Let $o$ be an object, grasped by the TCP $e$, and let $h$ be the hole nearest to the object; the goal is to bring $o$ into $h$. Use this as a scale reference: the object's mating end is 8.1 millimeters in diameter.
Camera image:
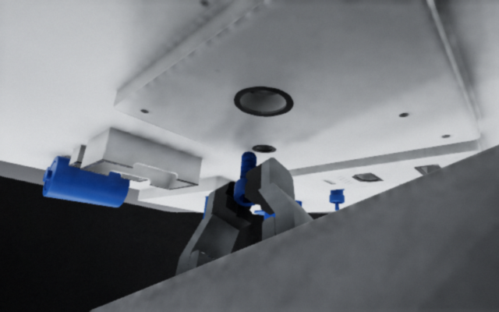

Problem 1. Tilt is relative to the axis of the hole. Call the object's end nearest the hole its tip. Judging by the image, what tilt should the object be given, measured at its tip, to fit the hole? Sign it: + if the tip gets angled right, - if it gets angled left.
1.6°
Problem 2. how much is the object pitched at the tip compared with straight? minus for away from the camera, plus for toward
-27.8°
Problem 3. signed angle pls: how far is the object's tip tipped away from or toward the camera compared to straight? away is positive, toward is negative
+27.8°
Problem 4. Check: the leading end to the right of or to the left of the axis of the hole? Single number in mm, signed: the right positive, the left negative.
-7.7
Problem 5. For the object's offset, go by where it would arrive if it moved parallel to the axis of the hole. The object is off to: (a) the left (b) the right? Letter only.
a
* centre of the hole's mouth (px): [264, 149]
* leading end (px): [249, 156]
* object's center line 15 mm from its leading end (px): [248, 177]
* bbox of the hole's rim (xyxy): [255, 146, 272, 151]
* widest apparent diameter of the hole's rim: 16 px
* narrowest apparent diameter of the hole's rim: 6 px
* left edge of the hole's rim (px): [255, 148]
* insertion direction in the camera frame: [0.08, -0.95, 0.32]
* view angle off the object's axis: 43.9°
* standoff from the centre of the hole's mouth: 3.8 mm
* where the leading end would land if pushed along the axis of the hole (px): [249, 150]
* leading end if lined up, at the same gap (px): [263, 155]
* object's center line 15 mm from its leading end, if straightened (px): [247, 183]
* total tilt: 27.9°
